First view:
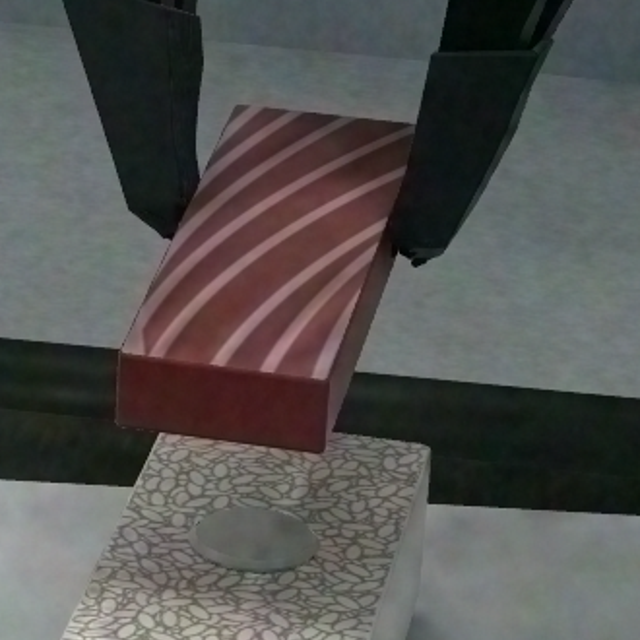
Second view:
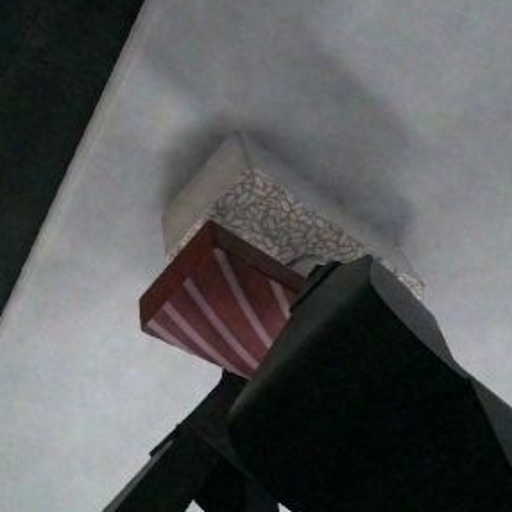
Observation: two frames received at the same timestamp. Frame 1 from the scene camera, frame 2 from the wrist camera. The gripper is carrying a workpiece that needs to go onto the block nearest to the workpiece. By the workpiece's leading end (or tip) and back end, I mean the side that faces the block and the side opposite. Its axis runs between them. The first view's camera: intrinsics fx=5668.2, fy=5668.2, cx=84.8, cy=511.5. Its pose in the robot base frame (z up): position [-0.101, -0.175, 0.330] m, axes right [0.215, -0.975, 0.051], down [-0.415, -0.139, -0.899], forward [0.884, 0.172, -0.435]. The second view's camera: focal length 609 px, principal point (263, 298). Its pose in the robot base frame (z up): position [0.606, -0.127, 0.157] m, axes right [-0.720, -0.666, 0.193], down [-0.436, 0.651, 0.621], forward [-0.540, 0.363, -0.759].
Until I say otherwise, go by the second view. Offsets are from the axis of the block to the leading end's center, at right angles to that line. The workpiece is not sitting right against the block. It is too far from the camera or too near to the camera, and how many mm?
Too near to the camera, by 7.8 mm.
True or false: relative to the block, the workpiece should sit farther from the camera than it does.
True
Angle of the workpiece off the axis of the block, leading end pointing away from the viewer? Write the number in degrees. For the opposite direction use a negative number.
-1.7
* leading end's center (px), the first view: (273, 306)
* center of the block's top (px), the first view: (254, 533)
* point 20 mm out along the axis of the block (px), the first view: (265, 383)
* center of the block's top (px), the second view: (306, 281)
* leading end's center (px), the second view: (302, 332)
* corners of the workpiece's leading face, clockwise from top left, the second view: (208, 216), (435, 357), (367, 412), (135, 300)
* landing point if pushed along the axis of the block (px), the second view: (279, 267)
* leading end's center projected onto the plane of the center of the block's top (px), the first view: (260, 499)
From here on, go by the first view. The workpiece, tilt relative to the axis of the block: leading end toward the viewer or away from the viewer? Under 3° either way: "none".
none
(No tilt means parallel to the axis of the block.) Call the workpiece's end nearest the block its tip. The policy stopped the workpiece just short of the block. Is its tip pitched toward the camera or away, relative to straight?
Its tip is pitched away from the camera.
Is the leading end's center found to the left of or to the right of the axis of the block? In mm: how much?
0.3 mm right
